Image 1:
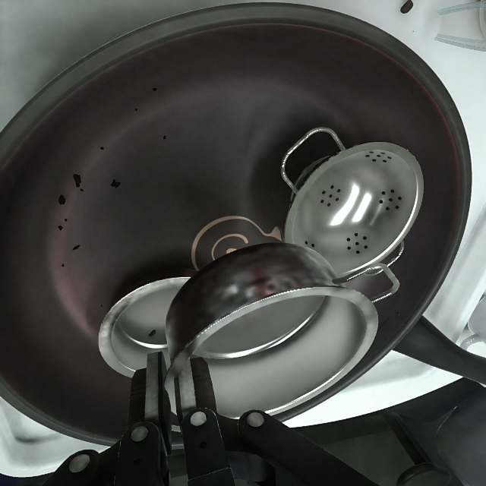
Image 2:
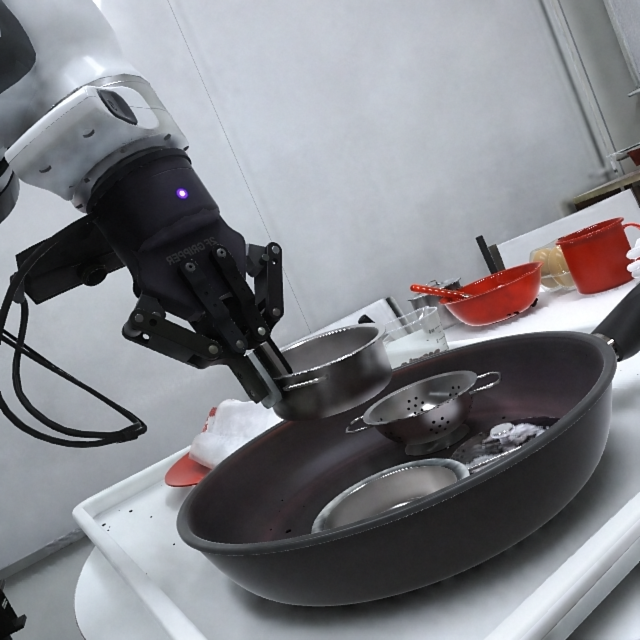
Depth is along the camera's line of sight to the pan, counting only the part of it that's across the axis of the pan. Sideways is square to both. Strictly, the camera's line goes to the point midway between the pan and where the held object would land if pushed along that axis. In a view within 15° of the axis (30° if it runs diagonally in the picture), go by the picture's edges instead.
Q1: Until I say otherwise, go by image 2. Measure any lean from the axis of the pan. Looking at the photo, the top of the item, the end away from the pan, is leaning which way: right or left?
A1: right

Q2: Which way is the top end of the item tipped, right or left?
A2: It's tipped right.

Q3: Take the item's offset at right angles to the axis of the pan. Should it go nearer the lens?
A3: Yes

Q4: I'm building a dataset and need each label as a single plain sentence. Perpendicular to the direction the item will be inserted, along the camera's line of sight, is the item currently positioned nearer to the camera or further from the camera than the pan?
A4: It is positioned further from the camera.

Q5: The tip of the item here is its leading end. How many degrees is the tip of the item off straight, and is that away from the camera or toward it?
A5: 6°, away from the camera

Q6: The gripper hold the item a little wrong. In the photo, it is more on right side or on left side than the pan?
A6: Left side

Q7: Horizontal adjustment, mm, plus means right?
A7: 25.2 mm
